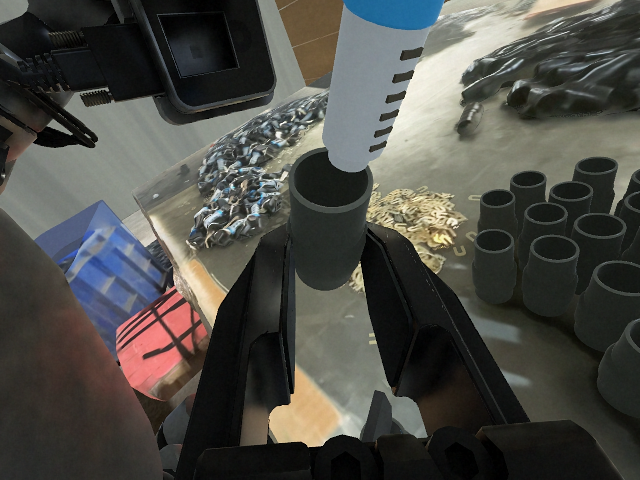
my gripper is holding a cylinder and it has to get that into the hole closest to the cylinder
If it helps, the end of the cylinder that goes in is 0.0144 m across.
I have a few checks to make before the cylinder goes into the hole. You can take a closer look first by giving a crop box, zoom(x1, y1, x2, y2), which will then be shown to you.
zoom(200, 0, 510, 310)
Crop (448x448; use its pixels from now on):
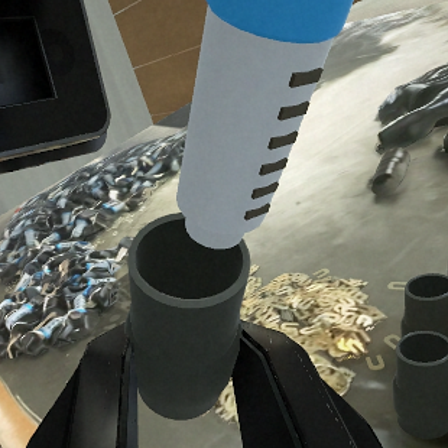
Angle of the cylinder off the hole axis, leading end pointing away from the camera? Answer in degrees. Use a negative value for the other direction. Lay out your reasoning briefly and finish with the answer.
Leading end at (214, 228)
20 mm back along its center line: (247, 107)
If it were straight, that would be at (231, 112)
The difference has a component of 7.9 px away from the camera
At about 4.43 px/mm, that's 7.9 / 4.43 = 1.8 mm
Its back end leans asin(1.8 / 20) = 5° that way, so its leading end points towards the camera
Answer: -5
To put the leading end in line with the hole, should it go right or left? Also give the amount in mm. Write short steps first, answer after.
Leading end at (214, 228), hole at (189, 253)
Gap along the axis ≈ 1.8 mm
Pushed straight in, it lands at (213, 236)
Its miss has a component of 21.7 px right
Scale that way ≈ 5.86 px/mm
Offset = 21.7 / 5.86 = 3.7 mm
Answer: left, 3.7 mm
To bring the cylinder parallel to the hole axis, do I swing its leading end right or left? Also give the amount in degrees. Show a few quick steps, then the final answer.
Leading end at (214, 228)
20 mm back along its center line: (247, 107)
If it were straight, that would be at (231, 112)
The difference has a component of 15.4 px right
At about 7.74 px/mm, that's 15.4 / 7.74 = 2.0 mm
Its back end leans asin(2.0 / 20) = 6° that way, so its leading end points left
Answer: right, 6°
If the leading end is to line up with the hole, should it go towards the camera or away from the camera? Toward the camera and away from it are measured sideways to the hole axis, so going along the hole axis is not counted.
towards
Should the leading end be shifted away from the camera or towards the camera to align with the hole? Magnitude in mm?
towards, 4.6 mm
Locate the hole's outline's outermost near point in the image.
(183, 297)
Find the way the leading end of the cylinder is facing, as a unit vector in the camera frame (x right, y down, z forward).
[-0.14, 0.56, 0.82]
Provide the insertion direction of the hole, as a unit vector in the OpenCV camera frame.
[-0.03, 0.50, 0.86]
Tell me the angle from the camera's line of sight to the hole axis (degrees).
43°
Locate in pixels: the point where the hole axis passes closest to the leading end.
(190, 246)
